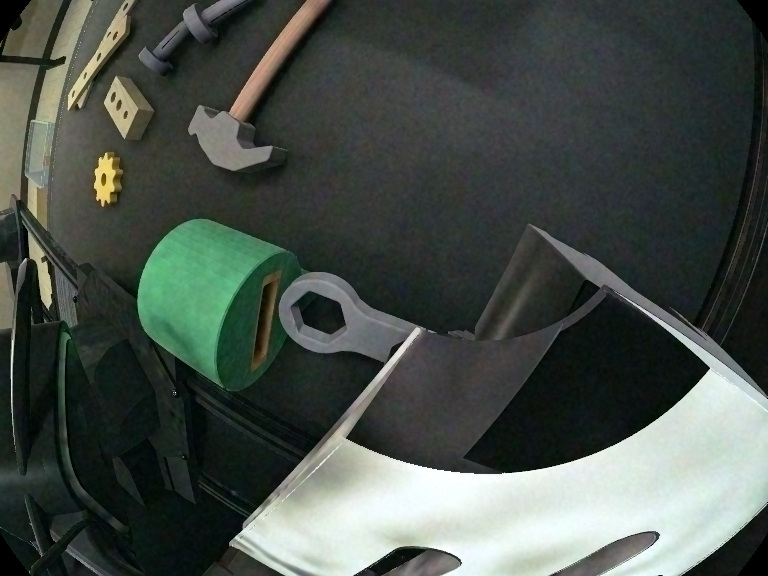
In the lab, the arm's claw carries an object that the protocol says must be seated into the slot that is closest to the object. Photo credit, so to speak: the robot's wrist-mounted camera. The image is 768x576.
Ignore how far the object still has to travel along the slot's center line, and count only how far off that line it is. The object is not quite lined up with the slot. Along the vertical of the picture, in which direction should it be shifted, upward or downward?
Downward
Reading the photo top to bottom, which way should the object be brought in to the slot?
Toward the bottom
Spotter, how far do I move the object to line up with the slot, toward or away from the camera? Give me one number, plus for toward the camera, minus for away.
+3.2 mm
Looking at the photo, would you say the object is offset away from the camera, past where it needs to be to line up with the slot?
Yes
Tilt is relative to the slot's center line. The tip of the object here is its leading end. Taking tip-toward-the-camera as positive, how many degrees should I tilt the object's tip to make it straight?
-9 degrees
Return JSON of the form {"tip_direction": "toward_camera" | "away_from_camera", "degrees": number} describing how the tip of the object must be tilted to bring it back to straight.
{"tip_direction": "away_from_camera", "degrees": 9}
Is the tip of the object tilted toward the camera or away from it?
toward
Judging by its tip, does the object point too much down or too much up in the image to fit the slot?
down
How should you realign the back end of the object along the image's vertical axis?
Tilt it down
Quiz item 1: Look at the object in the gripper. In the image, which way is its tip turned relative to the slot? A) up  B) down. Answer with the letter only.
B
